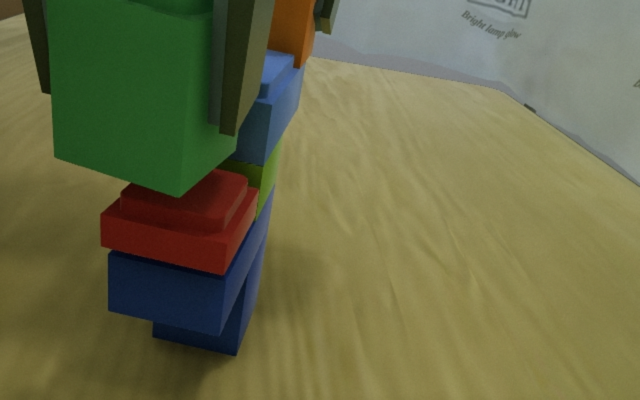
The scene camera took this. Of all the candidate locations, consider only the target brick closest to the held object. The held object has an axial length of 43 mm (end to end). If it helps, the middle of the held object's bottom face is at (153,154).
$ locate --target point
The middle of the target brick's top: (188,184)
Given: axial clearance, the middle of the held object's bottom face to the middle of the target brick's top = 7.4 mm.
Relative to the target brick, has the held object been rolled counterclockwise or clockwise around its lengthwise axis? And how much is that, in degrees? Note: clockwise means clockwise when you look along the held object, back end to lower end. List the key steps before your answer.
Across its lower end, its midline runs from (97,136) to (210,172)
Matched to the target brick, that would run from (92,138) to (213,169)
So it's rolled about 7° clockwise
Answer: clockwise, 7°
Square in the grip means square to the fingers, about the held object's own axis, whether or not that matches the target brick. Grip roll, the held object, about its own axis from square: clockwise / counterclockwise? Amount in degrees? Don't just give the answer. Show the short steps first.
Across its lower end, its midline runs from (97,136) to (210,172)
Square in the fingers, that would run from (91,139) to (214,168)
So it's rolled about 9° clockwise
Answer: clockwise, 9°
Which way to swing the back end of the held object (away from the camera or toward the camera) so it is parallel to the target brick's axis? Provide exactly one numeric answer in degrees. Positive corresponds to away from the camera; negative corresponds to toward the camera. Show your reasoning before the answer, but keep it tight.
If it were straight, the held object would be seen about 66° from end-on
It's seen about 64° from end-on
Its back end leans 66 - 64 = 2° toward the camera, so its lower end points away from the camera
Answer: 2
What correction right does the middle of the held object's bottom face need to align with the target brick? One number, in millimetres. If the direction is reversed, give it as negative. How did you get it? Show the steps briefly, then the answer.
Lower end at (153,154), target brick at (188,184)
Gap along the axis ≈ 7.4 mm
Pushed straight on, it lands at (152,179)
Its miss has a component of 36.9 px left
Scale that way ≈ 3.97 px/mm
Offset = 36.9 / 3.97 = 9.3 mm
Answer: 9.3
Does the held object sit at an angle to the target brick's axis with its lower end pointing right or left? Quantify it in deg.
left, 1°
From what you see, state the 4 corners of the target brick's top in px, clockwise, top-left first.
(114,194), (160,154), (251,175), (222,219)
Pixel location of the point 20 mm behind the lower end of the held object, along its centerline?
(157,77)
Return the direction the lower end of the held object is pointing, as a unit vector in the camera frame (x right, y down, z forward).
[-0.20, 0.86, 0.47]
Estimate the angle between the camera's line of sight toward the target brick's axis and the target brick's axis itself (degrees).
63°
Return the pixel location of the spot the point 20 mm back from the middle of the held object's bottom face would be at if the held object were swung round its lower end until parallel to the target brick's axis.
(156,76)
